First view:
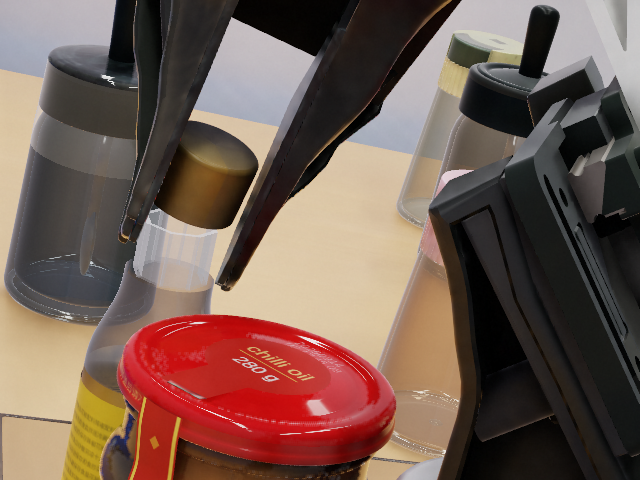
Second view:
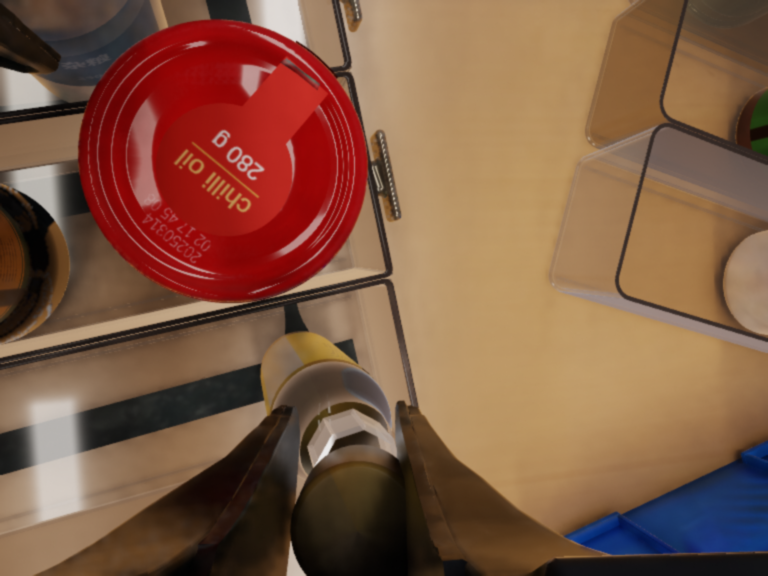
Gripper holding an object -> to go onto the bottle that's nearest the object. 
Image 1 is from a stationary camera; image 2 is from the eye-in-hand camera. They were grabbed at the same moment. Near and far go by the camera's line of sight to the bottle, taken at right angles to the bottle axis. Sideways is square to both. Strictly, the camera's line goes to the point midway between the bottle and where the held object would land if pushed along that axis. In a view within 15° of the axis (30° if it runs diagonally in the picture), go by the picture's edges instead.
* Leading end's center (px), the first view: (188, 202)
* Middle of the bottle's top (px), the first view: (180, 222)
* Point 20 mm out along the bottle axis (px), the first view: (194, 153)
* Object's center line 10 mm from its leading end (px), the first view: (202, 172)
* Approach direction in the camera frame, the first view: [-0.21, 0.92, 0.32]
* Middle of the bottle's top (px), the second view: (359, 468)
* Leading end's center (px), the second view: (359, 503)
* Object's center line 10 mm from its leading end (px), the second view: (358, 517)
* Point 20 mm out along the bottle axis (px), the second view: (378, 500)
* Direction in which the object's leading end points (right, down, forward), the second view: [-0.02, 0.07, 1.00]
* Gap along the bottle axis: 4 mm
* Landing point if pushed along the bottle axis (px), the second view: (356, 497)
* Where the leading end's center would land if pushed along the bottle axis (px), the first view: (185, 215)
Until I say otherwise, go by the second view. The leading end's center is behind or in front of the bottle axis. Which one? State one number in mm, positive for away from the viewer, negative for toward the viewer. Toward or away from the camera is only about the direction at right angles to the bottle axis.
6
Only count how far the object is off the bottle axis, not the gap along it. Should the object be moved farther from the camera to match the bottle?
No
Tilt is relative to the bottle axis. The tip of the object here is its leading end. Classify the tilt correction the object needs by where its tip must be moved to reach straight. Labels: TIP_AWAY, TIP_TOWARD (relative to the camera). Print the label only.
TIP_TOWARD
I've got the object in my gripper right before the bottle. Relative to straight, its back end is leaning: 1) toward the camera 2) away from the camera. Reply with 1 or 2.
1
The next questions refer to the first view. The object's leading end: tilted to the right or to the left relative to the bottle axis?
Left
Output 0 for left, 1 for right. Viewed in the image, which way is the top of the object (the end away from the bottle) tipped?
1
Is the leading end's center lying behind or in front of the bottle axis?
Behind
